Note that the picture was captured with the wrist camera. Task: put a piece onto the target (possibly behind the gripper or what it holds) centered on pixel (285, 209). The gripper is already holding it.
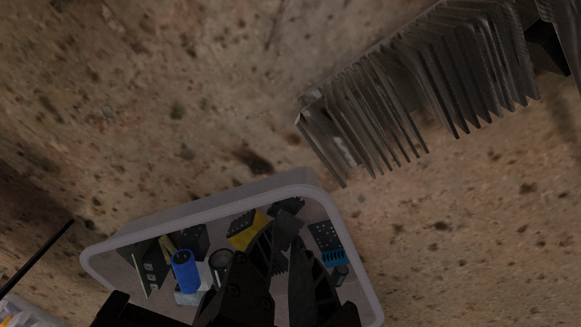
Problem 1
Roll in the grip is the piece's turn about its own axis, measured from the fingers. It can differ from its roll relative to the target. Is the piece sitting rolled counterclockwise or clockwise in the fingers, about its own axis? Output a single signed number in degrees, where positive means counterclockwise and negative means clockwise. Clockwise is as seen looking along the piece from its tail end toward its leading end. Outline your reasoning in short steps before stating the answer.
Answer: Across its leading end, its midline runs from [271, 223] to [294, 234]
Square in the fingers, that would run from [271, 223] to [294, 234]
So it's rolled about 0°
Final answer: 0
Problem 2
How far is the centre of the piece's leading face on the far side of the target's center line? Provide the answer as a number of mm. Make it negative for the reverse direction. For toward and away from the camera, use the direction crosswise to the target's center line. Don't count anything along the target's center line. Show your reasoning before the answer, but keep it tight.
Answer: Leading end at [283, 228], target at [285, 209]
Gap along the axis ≈ 18.2 mm
Pushed straight on, it lands at [285, 211]
Its miss has a component of 1.6 px away from the camera
Scale that way ≈ 0.97 px/mm
Offset = 1.6 / 0.97 = 1.6 mm
Final answer: 1.6
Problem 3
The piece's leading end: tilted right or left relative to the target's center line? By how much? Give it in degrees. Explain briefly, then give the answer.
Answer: Leading end at [283, 228]
10 mm back along its center line: [284, 236]
If it were straight, that would be at [281, 239]
The difference has a component of 2.3 px right
At about 1.47 px/mm, that's 2.3 / 1.47 = 1.6 mm
Its tail end leans asin(1.6 / 10) = 9° that way, so its leading end points left
Final answer: left, 9 degrees
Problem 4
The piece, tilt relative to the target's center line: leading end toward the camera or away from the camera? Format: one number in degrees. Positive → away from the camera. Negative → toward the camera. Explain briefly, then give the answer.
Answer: Leading end at [283, 228]
10 mm back along its center line: [284, 236]
If it were straight, that would be at [281, 239]
The difference has a component of 3.2 px toward the camera
At about 1.02 px/mm, that's 3.2 / 1.02 = 3.1 mm
Its tail end leans asin(3.1 / 10) = 18° that way, so its leading end points away from the camera
Final answer: 18
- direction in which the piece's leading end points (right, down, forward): [-0.12, -0.25, 0.96]
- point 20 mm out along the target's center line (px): [282, 229]
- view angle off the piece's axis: 29 degrees
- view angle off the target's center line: 43 degrees
